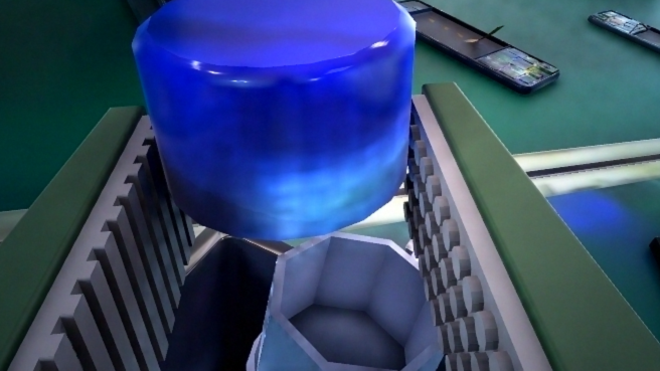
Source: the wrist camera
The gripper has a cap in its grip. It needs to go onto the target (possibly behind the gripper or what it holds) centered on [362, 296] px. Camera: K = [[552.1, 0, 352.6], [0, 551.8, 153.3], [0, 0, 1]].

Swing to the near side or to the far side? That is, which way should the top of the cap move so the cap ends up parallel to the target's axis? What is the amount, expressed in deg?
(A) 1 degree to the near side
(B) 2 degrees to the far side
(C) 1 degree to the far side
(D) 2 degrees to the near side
B
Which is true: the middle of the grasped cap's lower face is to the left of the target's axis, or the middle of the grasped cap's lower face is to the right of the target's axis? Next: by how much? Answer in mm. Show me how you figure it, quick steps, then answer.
Lower end at (289, 158), target at (362, 296)
Gap along the axis ≈ 16.6 mm
Pushed straight on, it lands at (272, 241)
Its miss has a component of 100.5 px left
Scale that way ≈ 6.4 px/mm
Offset = 100.5 / 6.4 = 15.7 mm
Answer: left, 15.7 mm
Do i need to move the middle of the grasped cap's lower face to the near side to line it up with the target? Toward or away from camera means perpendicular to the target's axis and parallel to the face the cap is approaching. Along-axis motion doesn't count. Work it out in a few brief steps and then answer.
Lower end at (289, 158), target at (362, 296)
Gap along the axis ≈ 16.6 mm
Pushed straight on, it lands at (272, 241)
Its miss has a component of 30.6 px to the far side
Scale that way ≈ 4.68 px/mm
Offset = 30.6 / 4.68 = 6.5 mm
Answer: yes
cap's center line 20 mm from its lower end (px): (277, 26)
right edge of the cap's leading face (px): (408, 167)
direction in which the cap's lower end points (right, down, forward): [0.01, 0.82, 0.57]
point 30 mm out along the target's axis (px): (419, 132)
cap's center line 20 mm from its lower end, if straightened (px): (314, 30)
